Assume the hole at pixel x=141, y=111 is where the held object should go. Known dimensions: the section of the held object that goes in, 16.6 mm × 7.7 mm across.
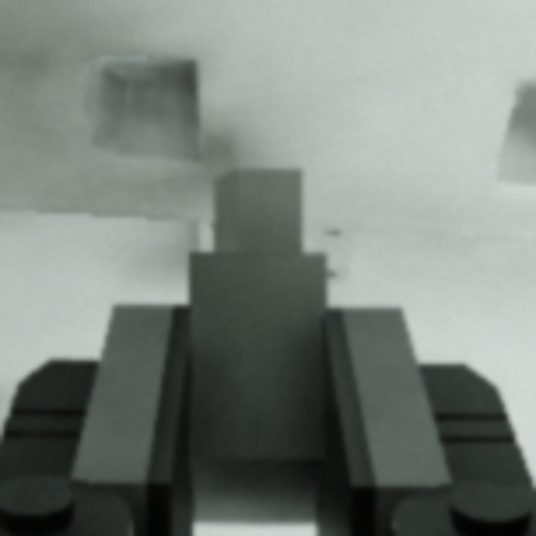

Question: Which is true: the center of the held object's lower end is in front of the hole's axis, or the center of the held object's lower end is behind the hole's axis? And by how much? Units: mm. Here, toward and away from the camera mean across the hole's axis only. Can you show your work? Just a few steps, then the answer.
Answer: Leading end at [258, 207], hole at [141, 111]
Gap along the axis ≈ 7.0 mm
Pushed straight in, it lands at [263, 139]
Its miss has a component of 17.1 px away from the viewer
Scale that way ≈ 4.89 px/mm
Offset = 17.1 / 4.89 = 3.5 mm
So: 3.5 mm behind

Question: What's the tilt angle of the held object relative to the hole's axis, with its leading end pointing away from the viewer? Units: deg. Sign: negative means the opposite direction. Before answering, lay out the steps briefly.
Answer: If it were straight, the held object would be seen about 65° from end-on
It's seen about 66° from end-on
Its back end leans 66 - 65 = 1° away from the viewer, so its leading end points toward the viewer
So: -1

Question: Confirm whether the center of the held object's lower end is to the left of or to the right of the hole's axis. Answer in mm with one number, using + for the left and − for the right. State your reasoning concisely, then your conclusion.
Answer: Leading end at [258, 207], hole at [141, 111]
Gap along the axis ≈ 7.0 mm
Pushed straight in, it lands at [263, 139]
Its miss has a component of 123.6 px to the right
Scale that way ≈ 10.81 px/mm
Offset = 123.6 / 10.81 = 11.4 mm
So: -11.4

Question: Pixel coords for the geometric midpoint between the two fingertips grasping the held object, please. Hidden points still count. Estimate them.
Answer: [256, 446]

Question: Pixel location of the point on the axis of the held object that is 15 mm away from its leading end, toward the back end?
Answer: [256, 362]

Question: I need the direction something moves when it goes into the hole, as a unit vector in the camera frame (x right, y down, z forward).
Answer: [0.08, -0.89, 0.45]

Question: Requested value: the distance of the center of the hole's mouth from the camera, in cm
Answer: 17.2 cm
